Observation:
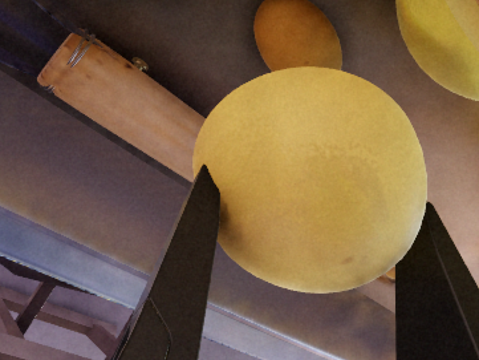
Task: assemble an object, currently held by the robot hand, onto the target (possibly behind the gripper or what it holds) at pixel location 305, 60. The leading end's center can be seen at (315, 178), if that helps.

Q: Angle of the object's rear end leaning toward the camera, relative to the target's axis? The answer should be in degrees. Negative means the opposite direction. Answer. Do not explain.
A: 1
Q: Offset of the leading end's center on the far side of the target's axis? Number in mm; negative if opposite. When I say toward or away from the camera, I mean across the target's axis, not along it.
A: 9
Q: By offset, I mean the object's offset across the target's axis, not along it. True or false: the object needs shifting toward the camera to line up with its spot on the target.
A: True
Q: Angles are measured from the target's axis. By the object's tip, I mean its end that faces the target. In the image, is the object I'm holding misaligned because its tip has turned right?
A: No
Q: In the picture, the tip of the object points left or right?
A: left
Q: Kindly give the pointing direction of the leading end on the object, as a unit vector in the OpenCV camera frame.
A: [-0.22, -0.60, 0.77]
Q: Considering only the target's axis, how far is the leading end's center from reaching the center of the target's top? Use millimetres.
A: 53 mm
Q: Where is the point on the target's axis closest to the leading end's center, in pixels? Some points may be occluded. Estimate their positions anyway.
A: (331, 148)
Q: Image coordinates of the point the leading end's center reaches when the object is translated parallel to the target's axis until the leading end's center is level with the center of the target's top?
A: (293, 85)
